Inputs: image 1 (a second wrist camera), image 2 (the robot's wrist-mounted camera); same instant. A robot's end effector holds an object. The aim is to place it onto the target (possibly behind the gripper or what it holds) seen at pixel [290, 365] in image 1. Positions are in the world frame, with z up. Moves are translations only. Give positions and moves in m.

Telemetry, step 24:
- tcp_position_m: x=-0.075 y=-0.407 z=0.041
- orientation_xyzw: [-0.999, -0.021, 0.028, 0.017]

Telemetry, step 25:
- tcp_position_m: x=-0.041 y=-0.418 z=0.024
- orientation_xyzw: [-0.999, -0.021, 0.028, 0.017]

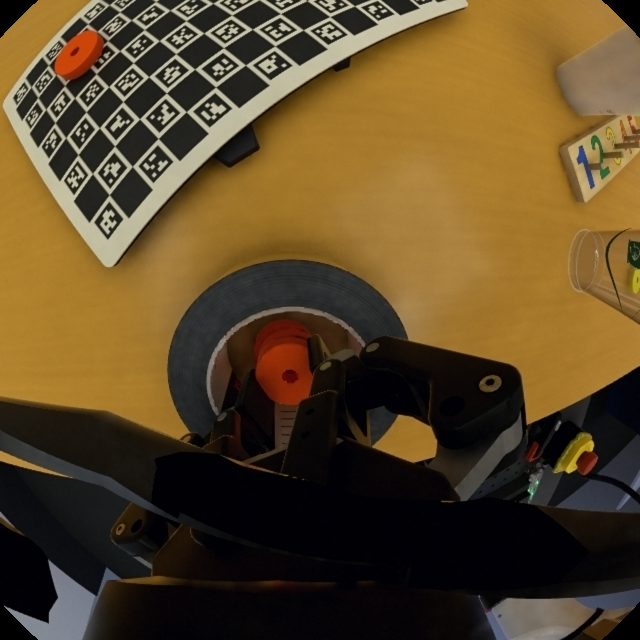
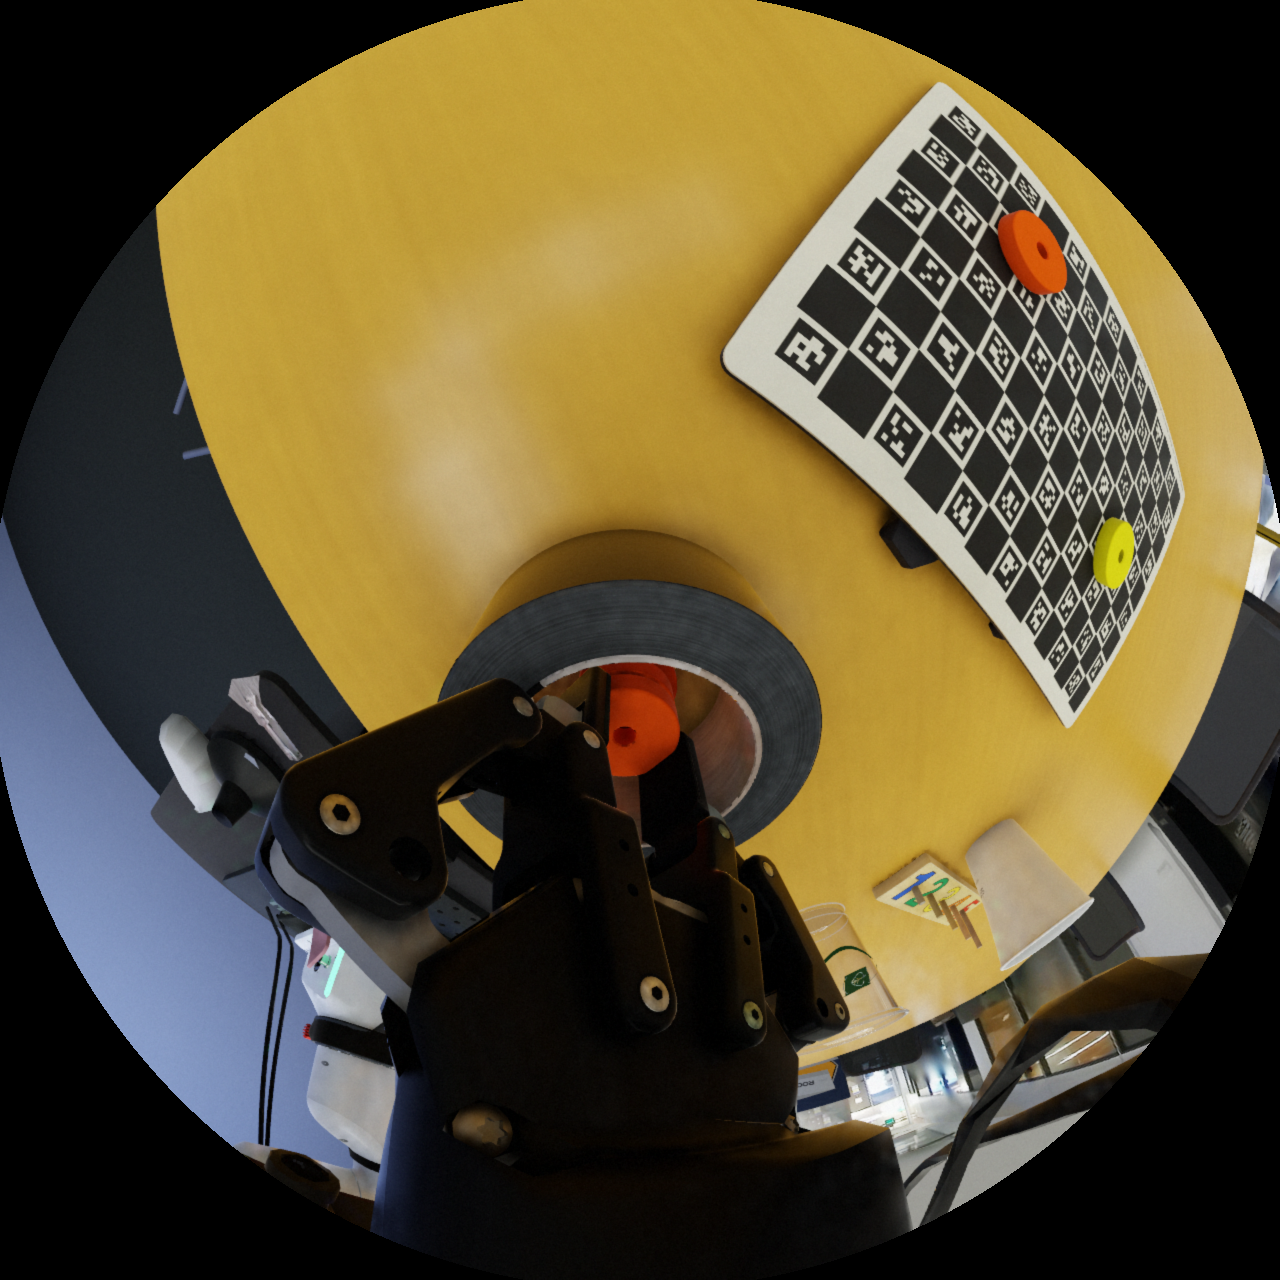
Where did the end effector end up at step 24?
x=-0.075 y=-0.407 z=0.041
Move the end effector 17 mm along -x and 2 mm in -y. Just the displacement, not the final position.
x=-0.017 y=-0.002 z=0.000
